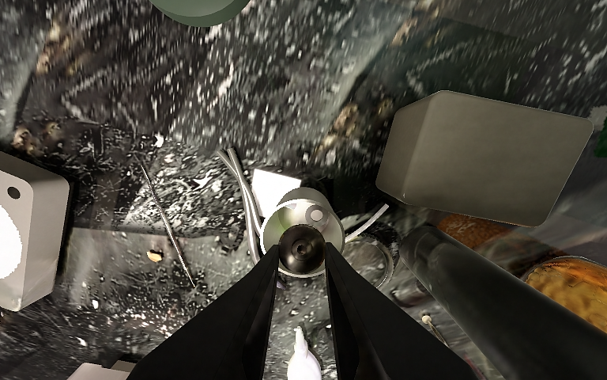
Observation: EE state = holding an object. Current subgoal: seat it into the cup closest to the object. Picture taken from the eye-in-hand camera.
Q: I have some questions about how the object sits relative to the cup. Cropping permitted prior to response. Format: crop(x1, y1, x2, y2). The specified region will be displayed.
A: crop(200, 140, 360, 300)
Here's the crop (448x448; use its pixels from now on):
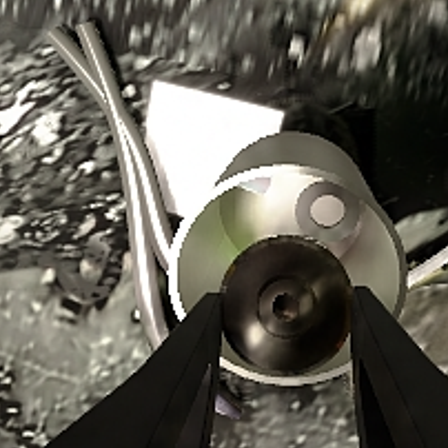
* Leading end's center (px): [286, 301]
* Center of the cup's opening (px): [287, 280]
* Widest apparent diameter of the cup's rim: 223 px
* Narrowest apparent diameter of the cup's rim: 204 px
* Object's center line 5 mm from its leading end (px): [286, 305]
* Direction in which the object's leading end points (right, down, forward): [0.00, 0.12, 0.99]
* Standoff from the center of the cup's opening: 8.8 mm
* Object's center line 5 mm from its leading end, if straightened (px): [285, 312]
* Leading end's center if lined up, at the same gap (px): [286, 299]
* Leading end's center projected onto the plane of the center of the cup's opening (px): [287, 282]

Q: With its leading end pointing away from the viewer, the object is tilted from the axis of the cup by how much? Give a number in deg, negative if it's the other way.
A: +19
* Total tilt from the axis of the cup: 19°
